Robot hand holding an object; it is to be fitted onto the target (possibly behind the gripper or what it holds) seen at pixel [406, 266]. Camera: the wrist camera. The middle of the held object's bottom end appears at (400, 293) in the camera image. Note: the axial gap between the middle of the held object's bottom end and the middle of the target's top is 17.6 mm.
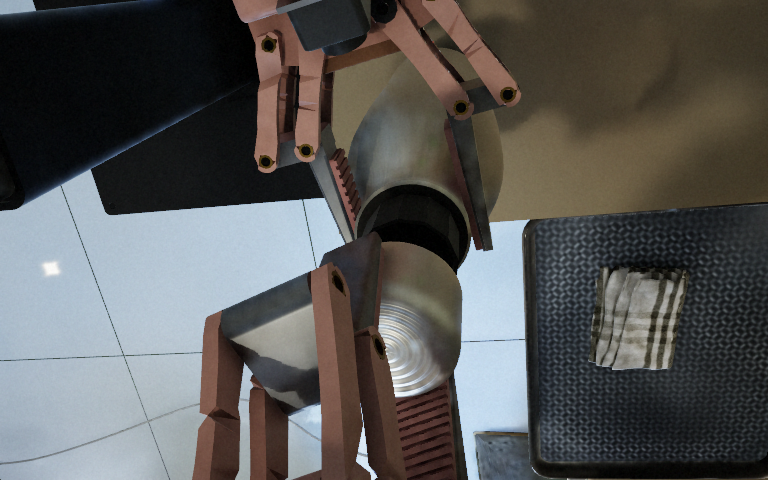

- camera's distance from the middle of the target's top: 22.8 cm
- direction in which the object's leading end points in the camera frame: [0.19, -0.53, 0.82]
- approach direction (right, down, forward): [0.12, -0.42, 0.90]
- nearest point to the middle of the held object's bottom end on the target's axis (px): (402, 289)
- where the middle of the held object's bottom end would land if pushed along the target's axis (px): (404, 270)

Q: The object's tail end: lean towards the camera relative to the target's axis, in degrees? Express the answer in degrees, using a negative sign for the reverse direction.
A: -9

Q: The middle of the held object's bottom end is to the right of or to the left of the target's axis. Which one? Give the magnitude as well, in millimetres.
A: left, 0.3 mm

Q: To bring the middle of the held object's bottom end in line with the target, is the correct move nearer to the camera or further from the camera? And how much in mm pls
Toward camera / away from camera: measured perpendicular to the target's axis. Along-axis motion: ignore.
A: nearer, 1.8 mm

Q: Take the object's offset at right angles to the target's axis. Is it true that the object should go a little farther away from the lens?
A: No

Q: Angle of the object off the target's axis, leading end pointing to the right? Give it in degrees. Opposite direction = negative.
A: 3

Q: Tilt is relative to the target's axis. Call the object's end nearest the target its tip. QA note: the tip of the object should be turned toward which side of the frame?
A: Left
